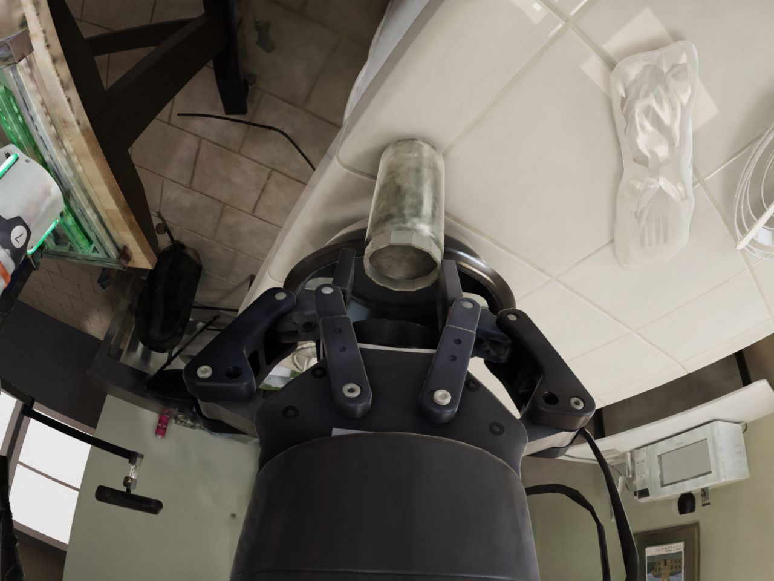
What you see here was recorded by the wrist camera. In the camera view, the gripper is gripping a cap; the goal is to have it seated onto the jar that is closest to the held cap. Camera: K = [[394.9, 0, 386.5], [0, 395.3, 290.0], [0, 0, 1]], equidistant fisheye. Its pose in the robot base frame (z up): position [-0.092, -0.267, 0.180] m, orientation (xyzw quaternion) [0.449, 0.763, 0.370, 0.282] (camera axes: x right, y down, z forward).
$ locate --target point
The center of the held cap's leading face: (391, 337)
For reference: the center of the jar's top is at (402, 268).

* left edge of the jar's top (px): (363, 264)
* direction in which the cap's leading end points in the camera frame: [0.10, -0.89, 0.43]
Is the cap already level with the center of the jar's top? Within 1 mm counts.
no
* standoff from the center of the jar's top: 37.1 mm
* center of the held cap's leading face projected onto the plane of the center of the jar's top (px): (398, 271)
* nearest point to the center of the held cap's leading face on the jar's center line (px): (395, 335)
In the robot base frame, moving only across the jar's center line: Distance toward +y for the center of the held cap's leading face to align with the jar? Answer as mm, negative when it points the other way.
0.3
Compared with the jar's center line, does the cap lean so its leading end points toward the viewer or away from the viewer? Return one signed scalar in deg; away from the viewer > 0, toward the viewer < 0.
-9
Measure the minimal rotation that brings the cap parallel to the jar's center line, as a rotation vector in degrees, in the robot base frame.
[4, -8, 0]
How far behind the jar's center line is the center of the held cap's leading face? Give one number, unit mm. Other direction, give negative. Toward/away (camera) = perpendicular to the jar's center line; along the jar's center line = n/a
2.9
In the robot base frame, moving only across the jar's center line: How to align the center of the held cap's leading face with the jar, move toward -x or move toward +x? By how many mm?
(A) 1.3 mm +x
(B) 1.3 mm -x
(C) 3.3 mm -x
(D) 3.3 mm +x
C
